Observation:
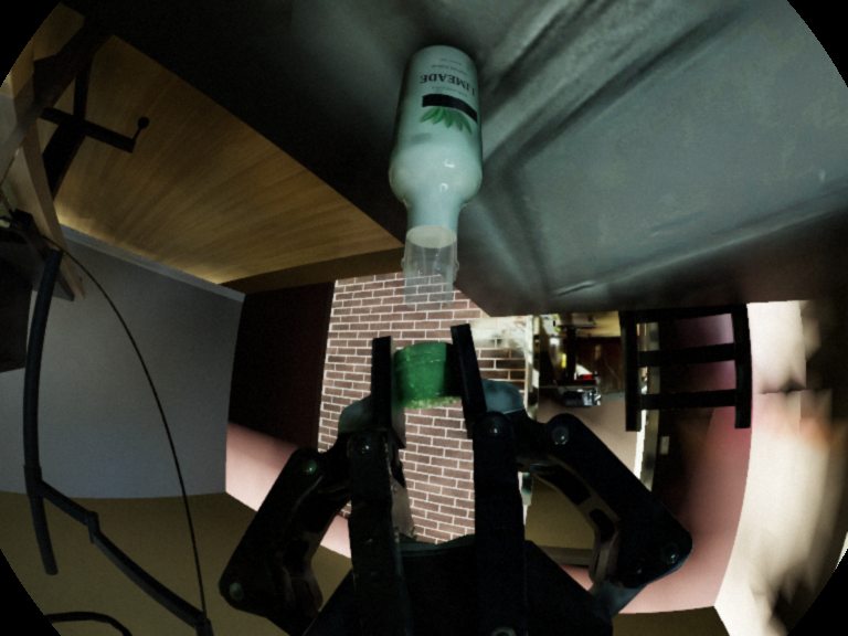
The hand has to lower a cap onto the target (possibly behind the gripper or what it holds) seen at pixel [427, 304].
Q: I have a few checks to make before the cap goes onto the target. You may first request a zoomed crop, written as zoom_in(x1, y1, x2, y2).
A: zoom_in(330, 240, 550, 460)
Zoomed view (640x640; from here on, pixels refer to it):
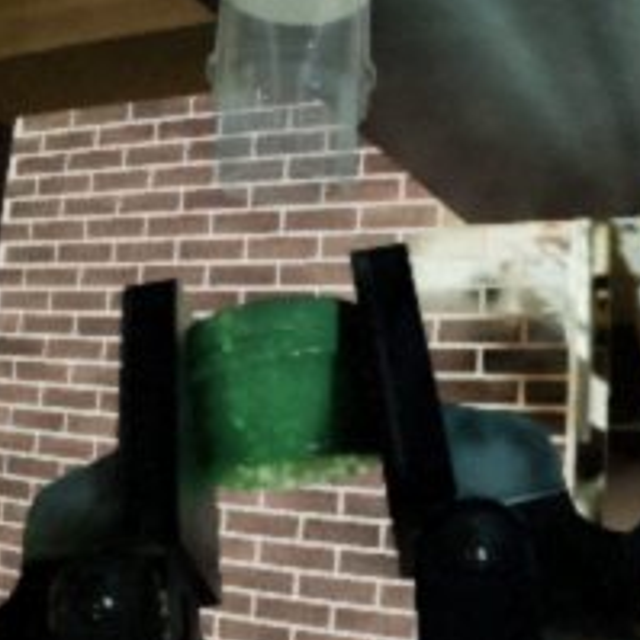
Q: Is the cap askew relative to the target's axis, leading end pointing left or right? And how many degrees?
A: 11° left
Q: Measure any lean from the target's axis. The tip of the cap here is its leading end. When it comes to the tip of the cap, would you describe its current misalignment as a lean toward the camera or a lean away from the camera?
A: Away
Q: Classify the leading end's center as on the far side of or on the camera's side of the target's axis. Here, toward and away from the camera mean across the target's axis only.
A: Camera's side
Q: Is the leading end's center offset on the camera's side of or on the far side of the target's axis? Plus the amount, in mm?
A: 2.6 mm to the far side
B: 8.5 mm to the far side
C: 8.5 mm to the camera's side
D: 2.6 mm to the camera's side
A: C
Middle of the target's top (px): (283, 187)
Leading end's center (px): (274, 329)
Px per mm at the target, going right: 6.9
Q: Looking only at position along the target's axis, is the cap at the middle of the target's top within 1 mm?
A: No
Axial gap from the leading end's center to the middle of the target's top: 21.8 mm
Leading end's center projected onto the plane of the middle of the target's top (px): (284, 171)
